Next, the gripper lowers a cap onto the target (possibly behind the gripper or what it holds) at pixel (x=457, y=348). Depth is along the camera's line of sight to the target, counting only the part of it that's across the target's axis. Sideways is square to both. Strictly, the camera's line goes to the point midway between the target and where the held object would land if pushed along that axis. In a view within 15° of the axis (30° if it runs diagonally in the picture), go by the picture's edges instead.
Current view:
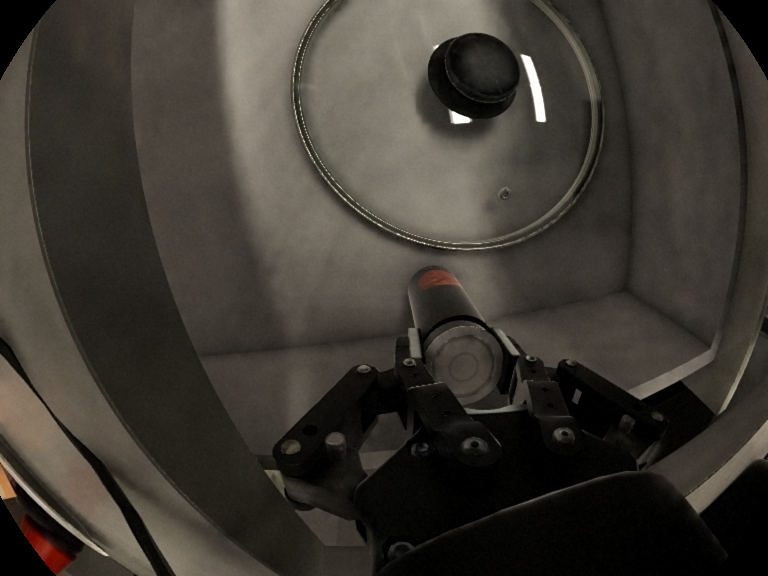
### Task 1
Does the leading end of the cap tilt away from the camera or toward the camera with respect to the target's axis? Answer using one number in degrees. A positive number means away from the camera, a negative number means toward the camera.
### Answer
15

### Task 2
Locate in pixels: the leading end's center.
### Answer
(458, 358)

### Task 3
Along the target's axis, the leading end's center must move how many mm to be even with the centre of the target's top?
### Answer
8.6 mm

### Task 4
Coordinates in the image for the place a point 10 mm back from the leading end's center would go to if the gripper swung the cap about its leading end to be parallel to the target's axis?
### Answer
(462, 370)
